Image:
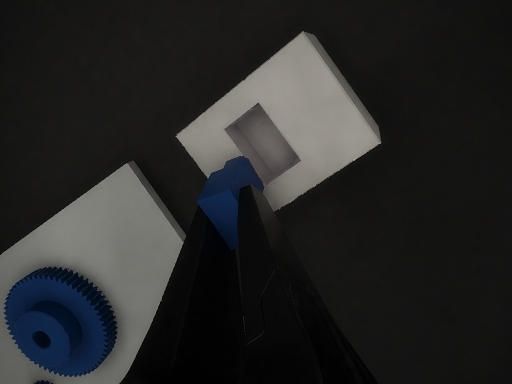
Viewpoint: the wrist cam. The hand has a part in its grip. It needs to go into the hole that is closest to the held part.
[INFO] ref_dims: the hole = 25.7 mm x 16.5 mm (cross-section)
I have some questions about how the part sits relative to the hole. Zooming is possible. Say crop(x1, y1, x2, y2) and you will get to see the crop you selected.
crop(120, 40, 360, 280)
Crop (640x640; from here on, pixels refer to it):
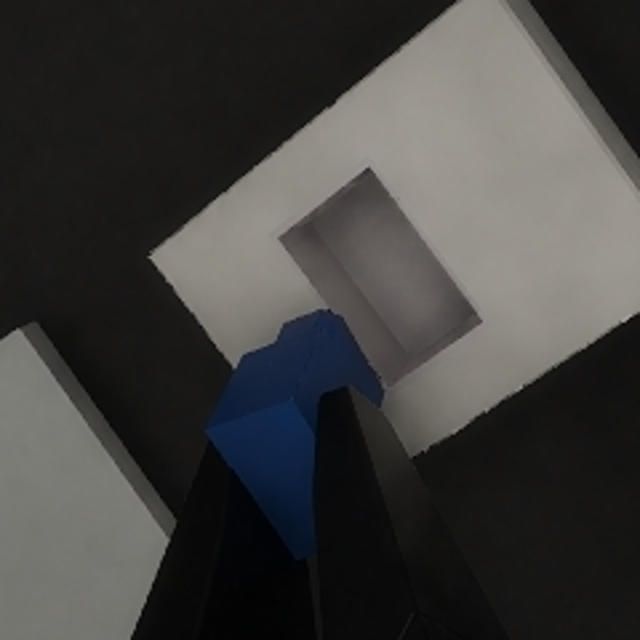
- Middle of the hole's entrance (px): (379, 279)
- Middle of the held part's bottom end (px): (338, 363)
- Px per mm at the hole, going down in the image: 7.3
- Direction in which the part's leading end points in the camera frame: [0.18, -0.56, 0.81]
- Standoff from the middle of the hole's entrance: 4.1 mm
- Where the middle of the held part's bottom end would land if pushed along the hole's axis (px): (346, 355)

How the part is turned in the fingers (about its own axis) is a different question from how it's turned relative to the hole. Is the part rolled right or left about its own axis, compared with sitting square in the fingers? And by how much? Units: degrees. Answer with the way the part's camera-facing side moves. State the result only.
1° right

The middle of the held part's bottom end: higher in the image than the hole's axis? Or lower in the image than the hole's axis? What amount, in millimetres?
10.9 mm lower

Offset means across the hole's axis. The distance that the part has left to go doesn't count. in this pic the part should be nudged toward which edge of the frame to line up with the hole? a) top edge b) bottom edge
a

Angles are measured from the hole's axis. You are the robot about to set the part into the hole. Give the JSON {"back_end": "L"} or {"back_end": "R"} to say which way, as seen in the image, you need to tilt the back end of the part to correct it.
{"back_end": "L"}

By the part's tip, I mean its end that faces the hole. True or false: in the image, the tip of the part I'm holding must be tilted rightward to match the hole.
True

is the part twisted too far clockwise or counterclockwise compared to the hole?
clockwise

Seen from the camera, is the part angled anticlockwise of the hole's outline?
No

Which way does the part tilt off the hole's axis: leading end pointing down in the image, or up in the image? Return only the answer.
Up

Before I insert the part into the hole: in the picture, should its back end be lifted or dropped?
Lifted
